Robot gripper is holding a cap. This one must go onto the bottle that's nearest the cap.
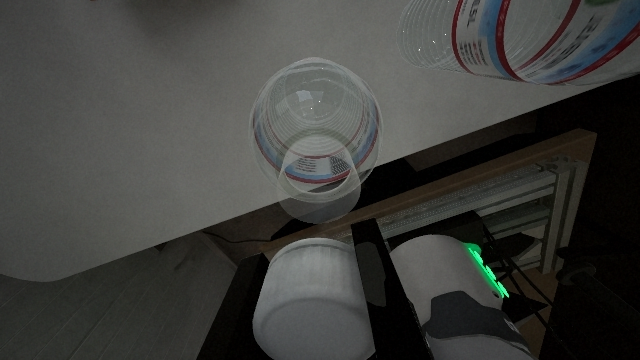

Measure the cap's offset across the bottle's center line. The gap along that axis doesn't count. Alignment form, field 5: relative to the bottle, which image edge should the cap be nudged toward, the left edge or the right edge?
Right edge
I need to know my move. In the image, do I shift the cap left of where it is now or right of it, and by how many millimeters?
Right of it, 1.0 mm
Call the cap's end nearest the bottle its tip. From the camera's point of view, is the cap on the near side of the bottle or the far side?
The far side.
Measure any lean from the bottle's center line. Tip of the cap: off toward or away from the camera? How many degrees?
Away, 10°
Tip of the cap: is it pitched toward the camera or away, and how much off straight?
Away, 10°
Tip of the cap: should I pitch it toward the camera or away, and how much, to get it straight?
Toward, 10°
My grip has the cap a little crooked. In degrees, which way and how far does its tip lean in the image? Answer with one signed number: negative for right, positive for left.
-3°
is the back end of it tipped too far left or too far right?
left
